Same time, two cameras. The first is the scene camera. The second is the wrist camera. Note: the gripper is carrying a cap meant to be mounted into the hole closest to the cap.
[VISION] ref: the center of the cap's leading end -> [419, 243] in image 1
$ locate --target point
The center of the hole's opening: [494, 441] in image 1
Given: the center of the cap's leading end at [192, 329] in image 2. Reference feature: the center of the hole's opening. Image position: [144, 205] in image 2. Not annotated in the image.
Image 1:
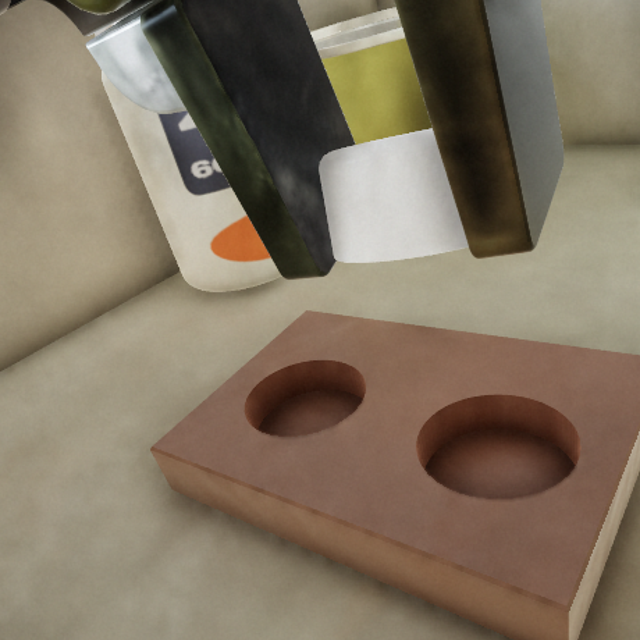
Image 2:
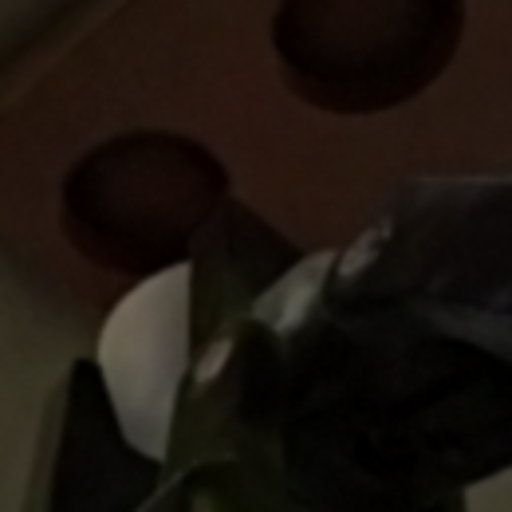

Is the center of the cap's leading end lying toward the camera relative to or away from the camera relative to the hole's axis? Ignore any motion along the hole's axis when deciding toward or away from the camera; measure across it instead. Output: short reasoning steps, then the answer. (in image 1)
Image 1: leading end at [419, 243], hole at [494, 441]
Image 2: leading end at [192, 329], hole at [144, 205]
Let g be the gap along the axis, d the offset away from image 1's camera, and s the offset to the right in image 1
s ≈ -7.3 mm
In image 1 it looks 28.2 mm out along the axis: 0.73 g + 0.68 d + 0.03 s = 28.2
In image 2 it looks 5.7 mm across the axis (right is positive): 0.94 d - 0.33 s = 5.7
Solving: g = 35.7 mm, d = 3.5 mm
Answer: away
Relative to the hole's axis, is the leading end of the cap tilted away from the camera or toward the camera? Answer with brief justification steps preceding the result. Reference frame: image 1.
If it were straight, the cap would be seen about 67° from end-on
It's seen about 82° from end-on
Its back end leans 82 - 67 = 15° away from the camera, so its leading end points toward the camera
Answer: toward
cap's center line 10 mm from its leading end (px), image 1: [410, 168]
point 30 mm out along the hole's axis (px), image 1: [479, 281]
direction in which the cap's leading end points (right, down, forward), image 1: [0.18, 0.92, 0.34]
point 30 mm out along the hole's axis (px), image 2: [147, 337]
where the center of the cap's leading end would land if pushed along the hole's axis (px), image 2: [182, 171]
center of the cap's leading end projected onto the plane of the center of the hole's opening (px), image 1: [449, 432]
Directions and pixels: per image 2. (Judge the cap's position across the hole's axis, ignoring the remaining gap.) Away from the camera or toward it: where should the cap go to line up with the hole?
Away from it
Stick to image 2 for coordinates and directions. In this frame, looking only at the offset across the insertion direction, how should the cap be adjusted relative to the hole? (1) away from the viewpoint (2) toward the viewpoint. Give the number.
1
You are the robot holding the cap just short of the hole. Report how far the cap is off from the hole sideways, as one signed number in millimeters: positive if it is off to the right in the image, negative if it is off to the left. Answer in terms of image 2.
+5.8 mm
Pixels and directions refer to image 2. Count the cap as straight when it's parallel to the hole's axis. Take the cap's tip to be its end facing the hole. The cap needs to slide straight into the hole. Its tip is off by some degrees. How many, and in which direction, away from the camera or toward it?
6 degrees, toward the camera.
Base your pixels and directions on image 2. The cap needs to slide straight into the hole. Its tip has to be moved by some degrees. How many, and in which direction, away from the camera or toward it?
6 degrees, away from the camera.
